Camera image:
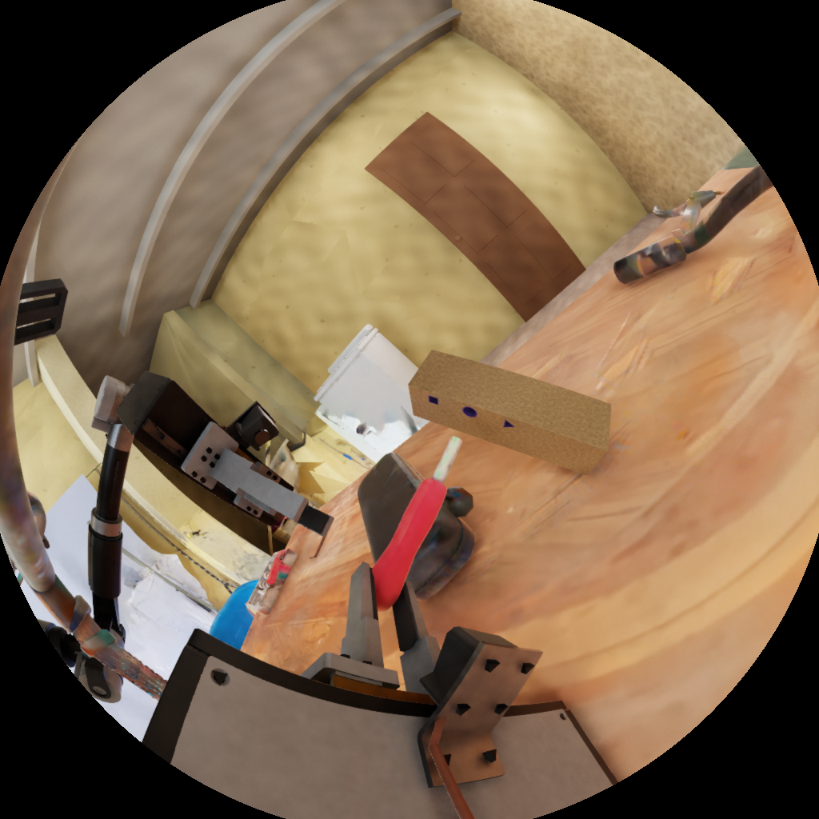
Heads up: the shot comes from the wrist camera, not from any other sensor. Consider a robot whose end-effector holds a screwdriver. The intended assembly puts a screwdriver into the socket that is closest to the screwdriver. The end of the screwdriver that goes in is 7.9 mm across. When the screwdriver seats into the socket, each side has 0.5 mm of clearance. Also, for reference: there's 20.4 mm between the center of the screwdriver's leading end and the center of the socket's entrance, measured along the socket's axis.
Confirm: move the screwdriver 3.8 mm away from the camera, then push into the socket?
No. That move goes the wrong way. Tilt the screwdriver's tail end 8° toward the camera, pivoting on its leading end. Shift the screwdriver 3.8 mm toward the camera. Then slide it straight in.
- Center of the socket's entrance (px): (469, 412)
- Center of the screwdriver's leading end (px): (456, 439)
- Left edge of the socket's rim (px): (463, 409)
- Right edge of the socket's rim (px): (475, 415)
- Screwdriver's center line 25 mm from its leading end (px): (440, 474)
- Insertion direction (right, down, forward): [0.46, -0.73, 0.50]
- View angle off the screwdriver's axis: 68°
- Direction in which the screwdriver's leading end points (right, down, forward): [0.45, -0.80, 0.39]
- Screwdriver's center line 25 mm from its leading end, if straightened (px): (440, 472)
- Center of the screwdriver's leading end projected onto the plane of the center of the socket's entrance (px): (468, 415)
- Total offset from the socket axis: 3.8 mm
